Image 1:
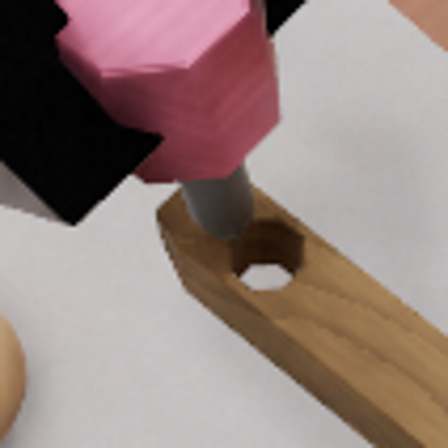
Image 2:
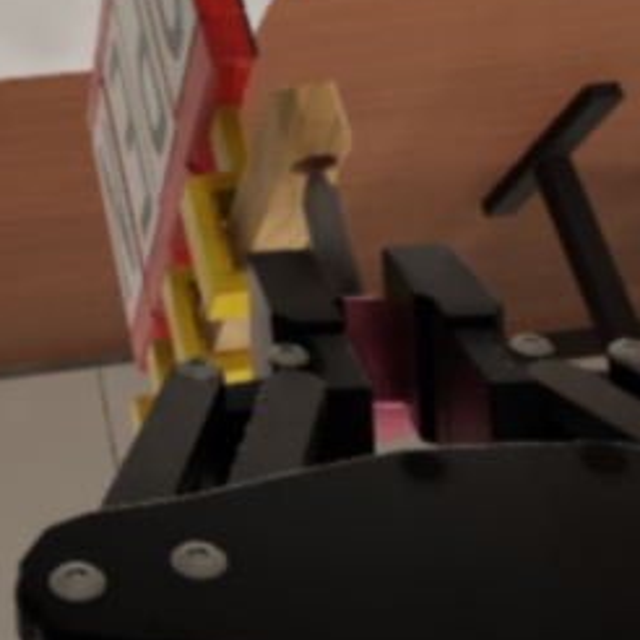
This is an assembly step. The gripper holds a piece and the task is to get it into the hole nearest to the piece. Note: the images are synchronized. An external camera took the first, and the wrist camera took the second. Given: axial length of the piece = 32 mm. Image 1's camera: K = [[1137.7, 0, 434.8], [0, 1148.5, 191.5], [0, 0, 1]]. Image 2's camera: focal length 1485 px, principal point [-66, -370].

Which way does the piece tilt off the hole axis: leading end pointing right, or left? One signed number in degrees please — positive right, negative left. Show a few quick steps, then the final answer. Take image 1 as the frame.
Leading end at [232, 229]
20 mm back along its center line: [184, 97]
If it were straight, that would be at [227, 96]
The difference has a component of 43.2 px left
At about 14.72 px/mm, that's 43.2 / 14.72 = 2.9 mm
Its rear end leans asin(2.9 / 20) = 8° that way, so its leading end points right
So: 8

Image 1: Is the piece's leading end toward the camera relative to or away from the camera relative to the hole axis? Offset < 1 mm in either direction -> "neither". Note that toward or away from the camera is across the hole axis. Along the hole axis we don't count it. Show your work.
Image 1: leading end at [232, 229], hole at [266, 254]
Image 2: leading end at [314, 172], hole at [313, 164]
Let g be the gap along the axis, d the offset away from image 1's camera, and s the offset to the right in image 1
s ≈ -2.9 mm
In image 1 it looks 2.1 mm out along the axis: 0.44 g + 0.9 d + 0.03 s = 2.1
In image 2 it looks 1.1 mm out along the axis: 0.95 g - 0.14 d + 0.28 s = 1.1
Solving: g = 2.2 mm, d = 1.3 mm
So: Away
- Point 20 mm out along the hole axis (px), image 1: [269, 130]
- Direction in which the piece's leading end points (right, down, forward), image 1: [0.01, 0.48, 0.88]
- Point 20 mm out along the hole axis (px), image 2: [359, 317]
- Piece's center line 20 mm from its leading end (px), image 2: [349, 324]
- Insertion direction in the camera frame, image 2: [-0.13, -0.75, 0.65]
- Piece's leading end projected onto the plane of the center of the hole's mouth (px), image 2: [310, 157]
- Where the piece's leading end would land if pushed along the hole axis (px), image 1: [232, 240]

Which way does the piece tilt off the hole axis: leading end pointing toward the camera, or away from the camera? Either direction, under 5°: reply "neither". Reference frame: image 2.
Away

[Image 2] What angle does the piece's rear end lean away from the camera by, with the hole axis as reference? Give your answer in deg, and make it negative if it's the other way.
-8
